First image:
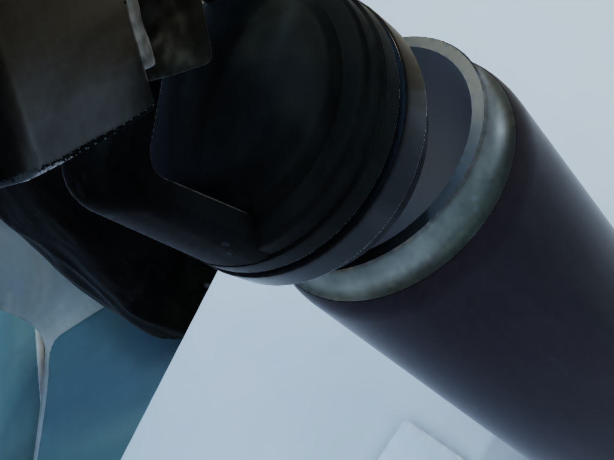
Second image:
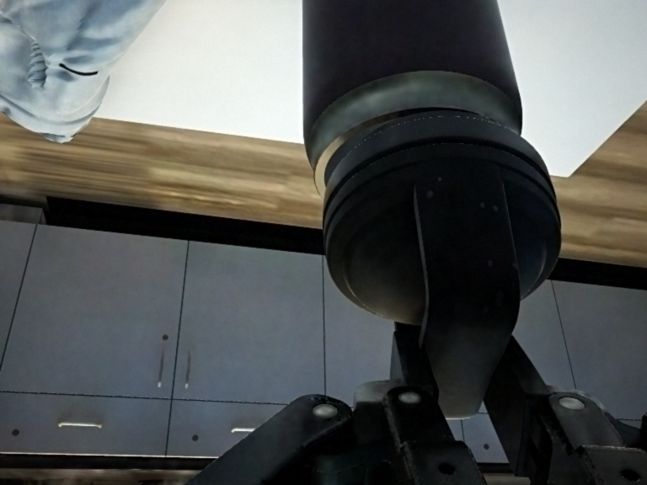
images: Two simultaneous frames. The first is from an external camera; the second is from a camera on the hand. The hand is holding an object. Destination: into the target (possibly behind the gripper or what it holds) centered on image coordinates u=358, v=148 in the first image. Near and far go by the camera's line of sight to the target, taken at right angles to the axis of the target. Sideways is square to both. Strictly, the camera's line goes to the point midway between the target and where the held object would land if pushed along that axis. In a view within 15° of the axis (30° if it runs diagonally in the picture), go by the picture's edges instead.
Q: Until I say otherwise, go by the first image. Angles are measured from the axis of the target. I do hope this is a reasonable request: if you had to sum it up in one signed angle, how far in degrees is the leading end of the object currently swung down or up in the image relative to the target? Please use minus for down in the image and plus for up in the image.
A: +8°
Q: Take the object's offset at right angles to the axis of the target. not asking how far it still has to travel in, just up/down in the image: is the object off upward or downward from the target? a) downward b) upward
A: a
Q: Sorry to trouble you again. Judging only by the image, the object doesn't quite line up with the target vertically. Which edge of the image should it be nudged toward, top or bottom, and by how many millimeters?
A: Top, 9.3 mm
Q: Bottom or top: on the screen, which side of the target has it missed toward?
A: bottom
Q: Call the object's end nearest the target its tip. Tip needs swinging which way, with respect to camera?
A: Toward the camera.
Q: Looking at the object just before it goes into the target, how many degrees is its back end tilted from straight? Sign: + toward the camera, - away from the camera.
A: +11°
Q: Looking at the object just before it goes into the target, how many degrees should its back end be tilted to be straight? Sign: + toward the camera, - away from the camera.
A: -11°
